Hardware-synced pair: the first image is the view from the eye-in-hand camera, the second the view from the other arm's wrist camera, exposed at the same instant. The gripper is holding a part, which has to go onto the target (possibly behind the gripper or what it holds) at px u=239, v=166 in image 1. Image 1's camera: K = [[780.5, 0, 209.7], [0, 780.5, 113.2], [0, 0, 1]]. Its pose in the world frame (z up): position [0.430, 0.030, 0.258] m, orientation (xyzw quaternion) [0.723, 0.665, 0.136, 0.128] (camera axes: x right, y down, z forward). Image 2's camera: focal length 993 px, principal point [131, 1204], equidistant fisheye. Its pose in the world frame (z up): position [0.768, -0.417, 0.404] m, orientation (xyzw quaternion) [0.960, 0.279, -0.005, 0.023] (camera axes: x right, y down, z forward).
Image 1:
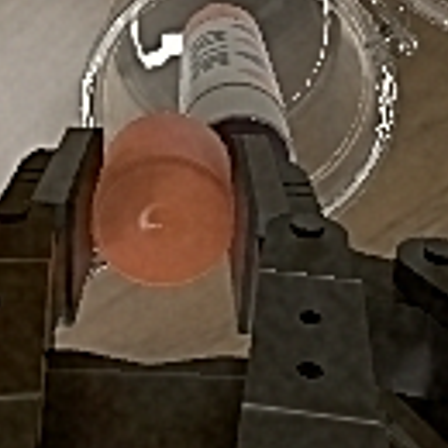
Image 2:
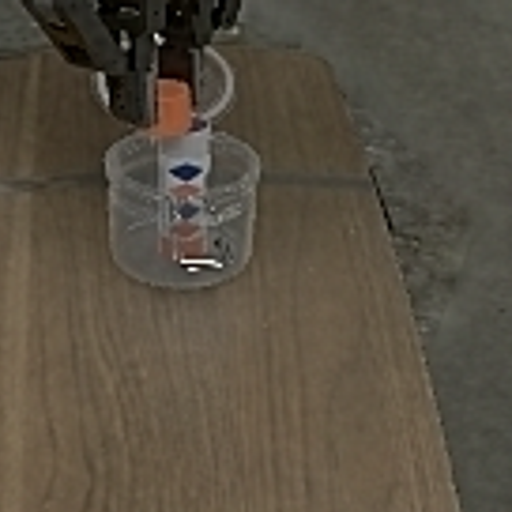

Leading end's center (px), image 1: [167, 172]
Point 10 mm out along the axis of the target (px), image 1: [242, 187]
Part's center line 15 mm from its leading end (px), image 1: [164, 202]
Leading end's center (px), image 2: [163, 125]
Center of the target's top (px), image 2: [184, 123]
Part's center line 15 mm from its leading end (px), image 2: [161, 103]
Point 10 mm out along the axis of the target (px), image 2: [184, 109]
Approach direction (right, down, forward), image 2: [0.02, -0.04, 1.00]
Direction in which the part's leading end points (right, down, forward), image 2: [0.07, -0.02, 1.00]
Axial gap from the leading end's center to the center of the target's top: 5.3 mm
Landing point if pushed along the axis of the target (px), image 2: [163, 133]
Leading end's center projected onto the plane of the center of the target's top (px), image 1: [167, 161]

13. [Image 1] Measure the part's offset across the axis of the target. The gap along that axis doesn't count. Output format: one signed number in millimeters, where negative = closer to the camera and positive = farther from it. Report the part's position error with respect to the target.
-2.0

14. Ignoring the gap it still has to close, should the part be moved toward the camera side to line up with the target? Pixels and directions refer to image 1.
No

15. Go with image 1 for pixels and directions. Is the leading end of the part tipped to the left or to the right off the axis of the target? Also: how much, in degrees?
0°

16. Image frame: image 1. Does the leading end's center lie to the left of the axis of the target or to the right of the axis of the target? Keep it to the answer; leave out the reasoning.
Left

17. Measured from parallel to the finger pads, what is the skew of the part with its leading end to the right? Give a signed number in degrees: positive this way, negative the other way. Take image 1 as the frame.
0

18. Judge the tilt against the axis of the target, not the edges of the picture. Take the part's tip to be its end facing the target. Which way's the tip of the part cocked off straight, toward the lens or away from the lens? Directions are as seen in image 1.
Away

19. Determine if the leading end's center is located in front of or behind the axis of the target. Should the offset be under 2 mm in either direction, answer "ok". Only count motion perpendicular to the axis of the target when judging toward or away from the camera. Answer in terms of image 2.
In front

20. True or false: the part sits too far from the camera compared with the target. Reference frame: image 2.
False
